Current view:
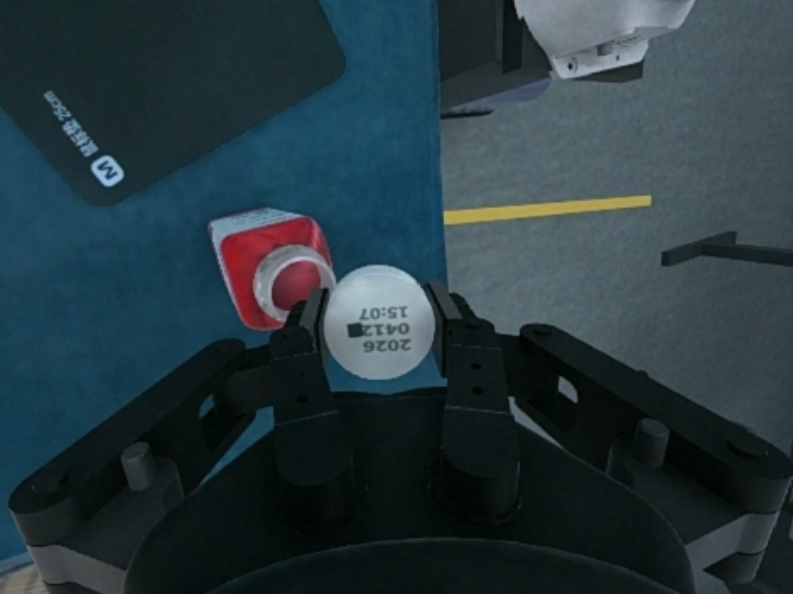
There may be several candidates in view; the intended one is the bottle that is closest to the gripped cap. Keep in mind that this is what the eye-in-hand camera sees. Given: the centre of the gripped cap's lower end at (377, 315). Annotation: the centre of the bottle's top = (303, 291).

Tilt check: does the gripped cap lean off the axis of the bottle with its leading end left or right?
right
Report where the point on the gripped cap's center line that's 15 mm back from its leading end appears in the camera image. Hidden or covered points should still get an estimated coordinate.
(379, 327)
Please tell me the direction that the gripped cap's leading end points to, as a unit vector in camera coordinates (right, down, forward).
[0.00, -0.17, 0.99]
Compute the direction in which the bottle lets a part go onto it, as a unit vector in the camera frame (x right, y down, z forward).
[-0.42, -0.18, 0.89]
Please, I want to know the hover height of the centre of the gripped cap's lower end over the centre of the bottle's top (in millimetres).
42.0 mm
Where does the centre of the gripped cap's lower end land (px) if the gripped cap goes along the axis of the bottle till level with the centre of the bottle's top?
(339, 290)
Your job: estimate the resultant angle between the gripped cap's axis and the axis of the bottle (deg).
24.7°
